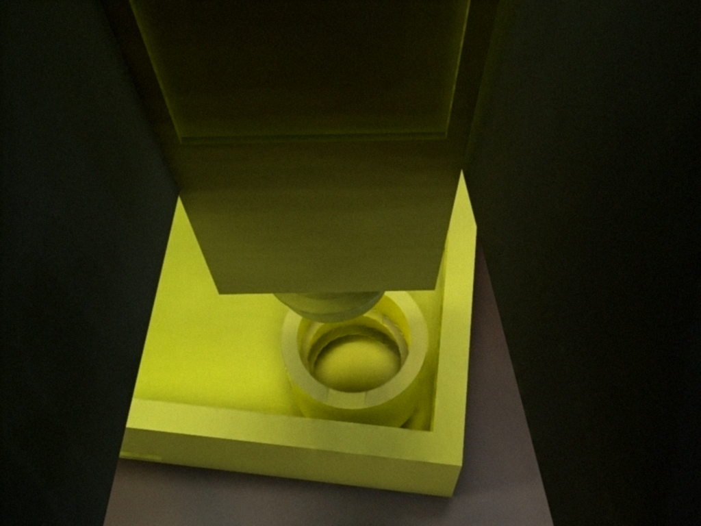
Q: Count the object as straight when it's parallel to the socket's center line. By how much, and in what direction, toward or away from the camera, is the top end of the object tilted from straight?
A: 3° toward the camera
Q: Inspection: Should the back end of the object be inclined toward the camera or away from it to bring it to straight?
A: The back end should be inclined 3° away from the camera.
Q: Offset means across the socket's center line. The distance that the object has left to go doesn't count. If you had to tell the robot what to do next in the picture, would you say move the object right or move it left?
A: I'd say move it right.
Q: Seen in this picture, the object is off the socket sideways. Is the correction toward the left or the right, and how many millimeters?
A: Toward the right, 2.5 mm
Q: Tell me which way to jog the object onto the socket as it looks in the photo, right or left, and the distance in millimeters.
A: Right, 2.5 millimeters
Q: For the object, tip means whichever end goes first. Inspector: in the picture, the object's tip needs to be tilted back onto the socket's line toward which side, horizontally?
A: Right
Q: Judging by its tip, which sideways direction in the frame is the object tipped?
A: Left
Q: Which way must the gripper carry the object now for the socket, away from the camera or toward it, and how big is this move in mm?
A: Away from the camera, 2.4 mm.
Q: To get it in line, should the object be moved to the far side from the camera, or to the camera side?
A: To the far side from the camera, 2.4 mm.
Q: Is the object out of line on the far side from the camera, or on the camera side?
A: On the camera side, 2.4 mm.
